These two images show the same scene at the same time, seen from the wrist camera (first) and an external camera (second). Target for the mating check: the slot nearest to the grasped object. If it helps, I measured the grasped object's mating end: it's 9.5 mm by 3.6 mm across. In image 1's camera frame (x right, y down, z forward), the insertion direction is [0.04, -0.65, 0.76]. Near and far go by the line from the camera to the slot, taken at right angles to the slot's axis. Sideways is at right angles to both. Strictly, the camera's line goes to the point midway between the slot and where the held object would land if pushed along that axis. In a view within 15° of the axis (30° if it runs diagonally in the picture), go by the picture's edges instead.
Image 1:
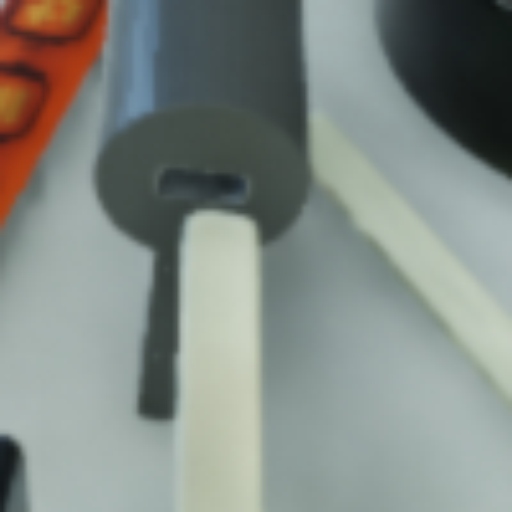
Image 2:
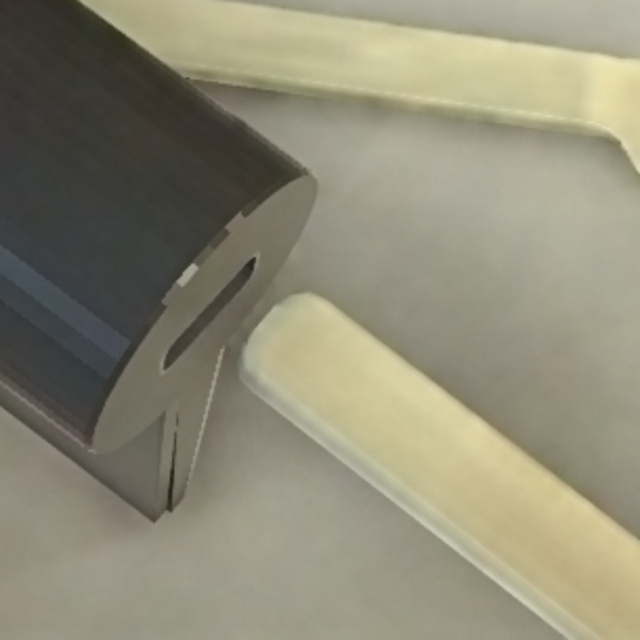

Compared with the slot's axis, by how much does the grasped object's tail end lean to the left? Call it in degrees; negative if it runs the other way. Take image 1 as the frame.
0
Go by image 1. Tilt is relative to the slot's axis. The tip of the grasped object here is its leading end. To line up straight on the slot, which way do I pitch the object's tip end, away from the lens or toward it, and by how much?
Away from the lens, 6°
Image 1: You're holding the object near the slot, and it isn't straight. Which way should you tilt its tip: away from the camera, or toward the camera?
away
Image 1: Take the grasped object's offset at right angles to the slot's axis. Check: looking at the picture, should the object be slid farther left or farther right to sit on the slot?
Farther left
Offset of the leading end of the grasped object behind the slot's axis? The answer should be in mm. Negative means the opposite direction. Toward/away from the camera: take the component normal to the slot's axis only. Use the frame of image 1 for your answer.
+2.2
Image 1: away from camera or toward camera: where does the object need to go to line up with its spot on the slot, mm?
toward camera, 2.2 mm
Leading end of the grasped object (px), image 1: (220, 217)
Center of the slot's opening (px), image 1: (202, 186)
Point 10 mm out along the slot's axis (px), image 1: (201, 244)
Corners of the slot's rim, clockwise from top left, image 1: (161, 166), (248, 176), (242, 204), (156, 195)
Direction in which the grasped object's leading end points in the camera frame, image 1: [0.03, -0.72, 0.69]
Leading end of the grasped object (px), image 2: (261, 322)
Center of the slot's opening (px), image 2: (210, 312)
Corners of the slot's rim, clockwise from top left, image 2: (257, 251), (252, 277), (162, 375), (165, 351)
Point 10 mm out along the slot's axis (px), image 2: (309, 386)
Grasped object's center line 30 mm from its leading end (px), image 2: (551, 547)
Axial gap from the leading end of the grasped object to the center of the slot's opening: 3.3 mm
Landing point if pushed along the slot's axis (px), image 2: (229, 299)
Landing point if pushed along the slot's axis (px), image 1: (220, 198)
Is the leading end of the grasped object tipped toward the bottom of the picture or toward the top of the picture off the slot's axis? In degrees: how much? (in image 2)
Up, 1°
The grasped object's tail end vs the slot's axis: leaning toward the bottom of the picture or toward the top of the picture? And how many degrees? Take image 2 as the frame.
Down, 1°
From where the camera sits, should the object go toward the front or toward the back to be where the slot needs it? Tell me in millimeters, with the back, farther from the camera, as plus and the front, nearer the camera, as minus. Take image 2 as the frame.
-2.7 mm
